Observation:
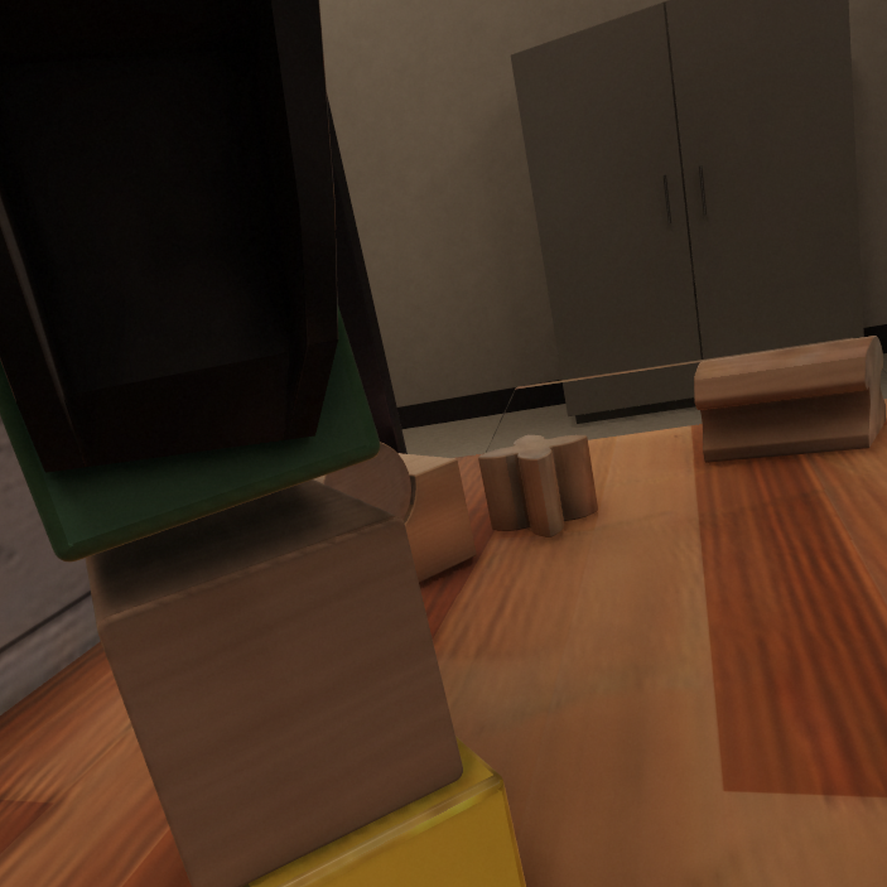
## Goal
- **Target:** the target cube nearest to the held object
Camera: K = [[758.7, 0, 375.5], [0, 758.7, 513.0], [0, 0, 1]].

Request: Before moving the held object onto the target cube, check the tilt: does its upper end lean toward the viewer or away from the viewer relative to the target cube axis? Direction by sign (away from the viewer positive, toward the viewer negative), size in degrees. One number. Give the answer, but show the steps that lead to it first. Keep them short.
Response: If it were straight, the held object would be seen about 78° from end-on
It's seen about 85° from end-on
Its upper end leans 85 - 78 = 7° away from the viewer, so its lower end points toward the viewer
Final answer: 7

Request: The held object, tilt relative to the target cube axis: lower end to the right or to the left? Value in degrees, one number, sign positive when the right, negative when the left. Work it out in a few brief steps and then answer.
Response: Lower end at [213, 499]
10 mm back along its center line: [180, 404]
If it were straight, that would be at [184, 403]
The difference has a component of 4.2 px to the left
At about 10.32 px/mm, that's 4.2 / 10.32 = 0.4 mm
Its upper end leans asin(0.4 / 10) = 2° that way, so its lower end points to the right
Final answer: 2

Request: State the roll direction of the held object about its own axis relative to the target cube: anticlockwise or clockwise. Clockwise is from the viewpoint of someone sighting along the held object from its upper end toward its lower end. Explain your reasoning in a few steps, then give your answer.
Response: Across its lower end, its midline runs from [68, 548] to [343, 455]
Matched to the target cube, that would run from [68, 548] to [342, 455]
So it's rolled about 2° clockwise
Final answer: clockwise

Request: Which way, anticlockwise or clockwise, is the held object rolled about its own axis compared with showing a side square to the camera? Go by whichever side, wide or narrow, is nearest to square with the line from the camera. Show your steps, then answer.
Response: Across its lower end, its midline runs from [68, 548] to [343, 455]
Square to the camera, that would run from [70, 546] to [346, 455]
So it's rolled about 5° anticlockwise
Final answer: anticlockwise

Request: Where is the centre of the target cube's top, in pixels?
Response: [224, 530]

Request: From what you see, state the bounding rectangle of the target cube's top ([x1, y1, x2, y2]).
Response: [80, 472, 405, 623]

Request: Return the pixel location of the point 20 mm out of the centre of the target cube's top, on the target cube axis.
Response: [167, 342]

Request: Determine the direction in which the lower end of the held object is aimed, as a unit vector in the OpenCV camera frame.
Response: [0.29, 0.94, 0.17]

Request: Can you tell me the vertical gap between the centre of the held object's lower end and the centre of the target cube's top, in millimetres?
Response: 4.0 mm

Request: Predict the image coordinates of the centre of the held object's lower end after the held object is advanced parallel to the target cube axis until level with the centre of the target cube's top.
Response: [224, 535]
